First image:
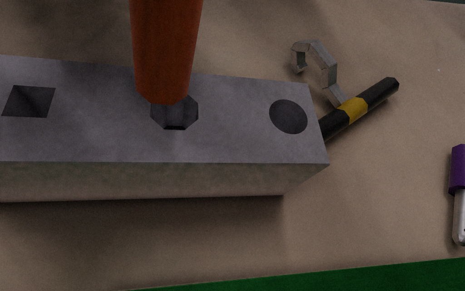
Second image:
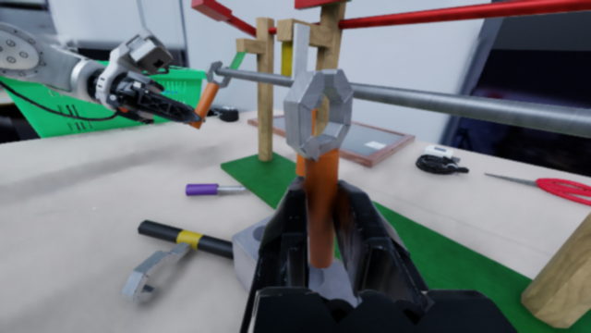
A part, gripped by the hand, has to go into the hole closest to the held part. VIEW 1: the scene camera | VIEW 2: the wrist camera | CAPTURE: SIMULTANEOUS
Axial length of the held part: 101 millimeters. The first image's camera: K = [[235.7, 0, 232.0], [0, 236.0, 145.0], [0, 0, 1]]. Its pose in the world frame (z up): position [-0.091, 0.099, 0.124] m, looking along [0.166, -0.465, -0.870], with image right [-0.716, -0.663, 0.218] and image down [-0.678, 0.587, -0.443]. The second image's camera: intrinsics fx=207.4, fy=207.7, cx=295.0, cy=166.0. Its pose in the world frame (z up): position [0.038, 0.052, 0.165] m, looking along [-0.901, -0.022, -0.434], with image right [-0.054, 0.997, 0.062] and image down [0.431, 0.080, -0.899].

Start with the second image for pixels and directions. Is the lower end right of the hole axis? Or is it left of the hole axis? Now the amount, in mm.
Right, 4.8 mm
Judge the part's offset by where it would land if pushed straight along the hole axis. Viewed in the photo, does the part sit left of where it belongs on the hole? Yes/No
No
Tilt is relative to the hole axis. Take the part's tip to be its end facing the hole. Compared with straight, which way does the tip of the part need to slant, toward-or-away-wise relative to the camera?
Toward the camera
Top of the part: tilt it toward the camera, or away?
Away
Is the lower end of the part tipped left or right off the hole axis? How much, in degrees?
Right, 6°
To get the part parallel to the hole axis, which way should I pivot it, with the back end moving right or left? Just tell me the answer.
Right
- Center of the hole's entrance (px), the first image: [174, 109]
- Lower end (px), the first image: [162, 86]
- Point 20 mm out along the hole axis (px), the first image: [175, 72]
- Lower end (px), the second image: [320, 257]
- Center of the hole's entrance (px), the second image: [309, 275]
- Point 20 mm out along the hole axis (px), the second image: [313, 252]
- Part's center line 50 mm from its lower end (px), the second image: [320, 185]
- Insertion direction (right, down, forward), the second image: [-0.06, 0.90, 0.43]
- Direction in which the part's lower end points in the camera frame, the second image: [0.05, 0.89, 0.45]
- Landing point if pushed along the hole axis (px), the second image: [317, 276]
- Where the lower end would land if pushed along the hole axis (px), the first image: [164, 115]
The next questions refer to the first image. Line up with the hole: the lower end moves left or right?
Right
